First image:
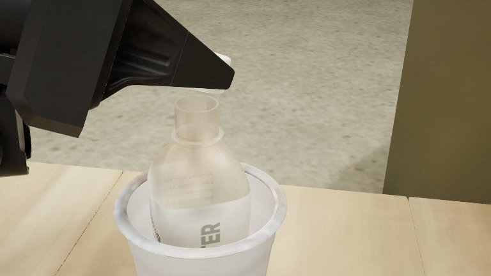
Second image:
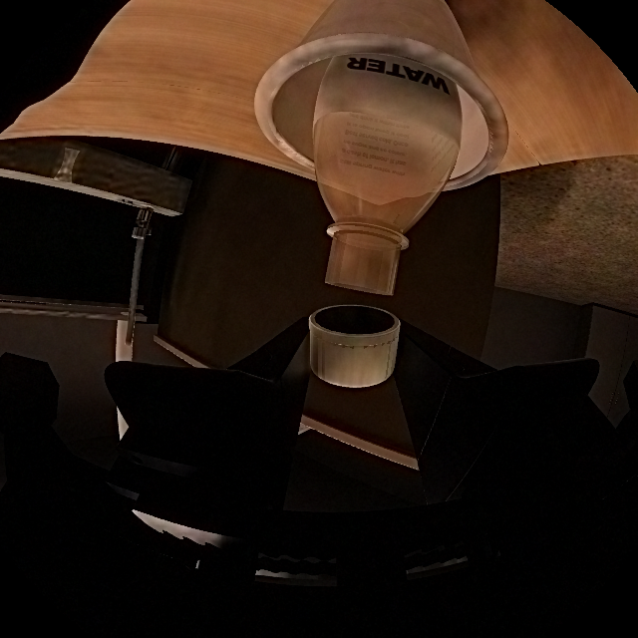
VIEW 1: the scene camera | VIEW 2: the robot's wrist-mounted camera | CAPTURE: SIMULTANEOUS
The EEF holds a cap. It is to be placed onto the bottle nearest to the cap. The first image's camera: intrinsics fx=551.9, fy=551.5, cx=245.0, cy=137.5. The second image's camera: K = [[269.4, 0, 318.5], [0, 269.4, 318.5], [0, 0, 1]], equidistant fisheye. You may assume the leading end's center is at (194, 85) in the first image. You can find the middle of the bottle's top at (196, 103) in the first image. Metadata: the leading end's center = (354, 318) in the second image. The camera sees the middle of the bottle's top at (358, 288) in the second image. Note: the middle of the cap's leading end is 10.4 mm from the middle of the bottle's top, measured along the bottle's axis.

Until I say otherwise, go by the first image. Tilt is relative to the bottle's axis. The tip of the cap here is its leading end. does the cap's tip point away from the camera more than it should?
no

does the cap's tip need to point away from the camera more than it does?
yes

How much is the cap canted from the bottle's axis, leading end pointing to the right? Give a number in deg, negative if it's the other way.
-14

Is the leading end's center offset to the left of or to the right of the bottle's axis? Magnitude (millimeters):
0.8 mm left
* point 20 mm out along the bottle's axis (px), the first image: (195, 69)
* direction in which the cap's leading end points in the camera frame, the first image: [-0.24, 0.95, 0.22]
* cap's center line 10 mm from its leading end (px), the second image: (353, 343)
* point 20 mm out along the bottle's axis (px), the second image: (348, 343)
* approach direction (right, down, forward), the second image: [0.19, -0.98, -0.07]
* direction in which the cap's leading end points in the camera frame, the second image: [0.00, -0.94, -0.35]
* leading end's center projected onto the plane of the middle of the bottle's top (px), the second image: (360, 289)
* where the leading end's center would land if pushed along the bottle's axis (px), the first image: (195, 103)

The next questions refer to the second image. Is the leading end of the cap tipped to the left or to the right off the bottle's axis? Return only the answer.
left
